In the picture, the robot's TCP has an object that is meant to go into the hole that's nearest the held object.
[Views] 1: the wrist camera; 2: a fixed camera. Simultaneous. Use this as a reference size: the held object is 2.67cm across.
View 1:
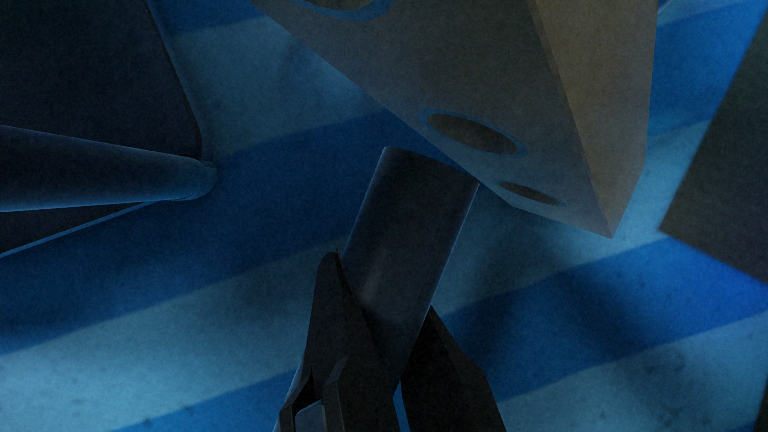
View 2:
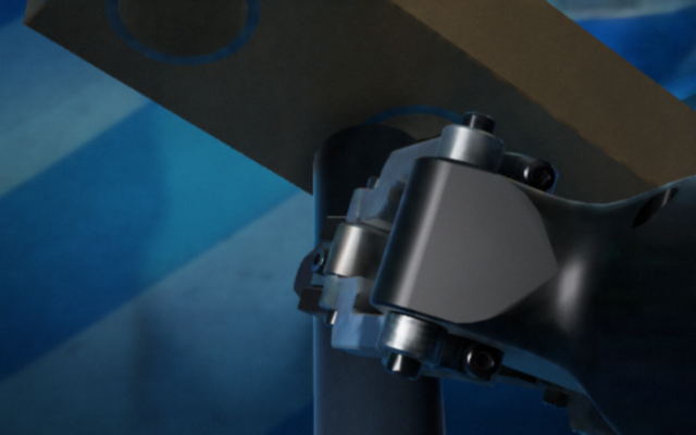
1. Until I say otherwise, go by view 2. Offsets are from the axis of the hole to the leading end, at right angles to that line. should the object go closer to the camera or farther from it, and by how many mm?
farther from the camera, 13 mm

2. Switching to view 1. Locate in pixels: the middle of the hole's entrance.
[470, 135]

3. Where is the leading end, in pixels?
[430, 166]

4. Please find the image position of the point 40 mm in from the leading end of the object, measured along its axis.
[375, 304]

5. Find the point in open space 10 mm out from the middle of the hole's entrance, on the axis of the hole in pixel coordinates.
[458, 165]

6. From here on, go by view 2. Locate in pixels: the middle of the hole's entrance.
[414, 155]

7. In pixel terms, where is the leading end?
[369, 164]

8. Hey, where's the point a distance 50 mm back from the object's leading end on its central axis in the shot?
[375, 329]

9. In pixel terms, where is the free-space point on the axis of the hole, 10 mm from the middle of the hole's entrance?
[416, 185]

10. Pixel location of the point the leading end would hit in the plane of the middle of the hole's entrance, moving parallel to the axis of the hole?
[368, 119]

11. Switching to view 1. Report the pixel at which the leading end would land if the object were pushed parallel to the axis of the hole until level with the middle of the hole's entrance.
[453, 112]

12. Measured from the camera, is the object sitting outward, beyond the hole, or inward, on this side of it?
Inward

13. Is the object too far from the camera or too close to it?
Too close to the camera, by 16 mm.
